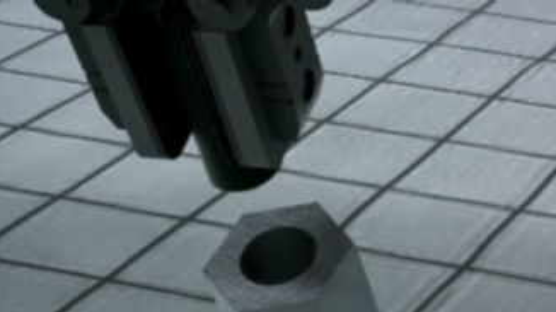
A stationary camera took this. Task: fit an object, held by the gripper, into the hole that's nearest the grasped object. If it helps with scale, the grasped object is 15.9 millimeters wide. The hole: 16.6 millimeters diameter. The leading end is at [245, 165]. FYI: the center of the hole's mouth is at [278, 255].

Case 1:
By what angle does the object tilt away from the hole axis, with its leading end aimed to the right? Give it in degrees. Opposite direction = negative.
-1
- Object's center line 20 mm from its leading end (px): [218, 91]
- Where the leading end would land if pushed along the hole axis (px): [275, 243]
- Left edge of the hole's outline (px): [240, 270]
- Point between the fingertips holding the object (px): [216, 105]
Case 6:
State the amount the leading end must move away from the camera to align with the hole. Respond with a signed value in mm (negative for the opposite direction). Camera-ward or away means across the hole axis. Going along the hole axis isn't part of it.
-3.6
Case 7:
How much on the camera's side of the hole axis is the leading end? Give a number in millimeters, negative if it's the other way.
-3.6
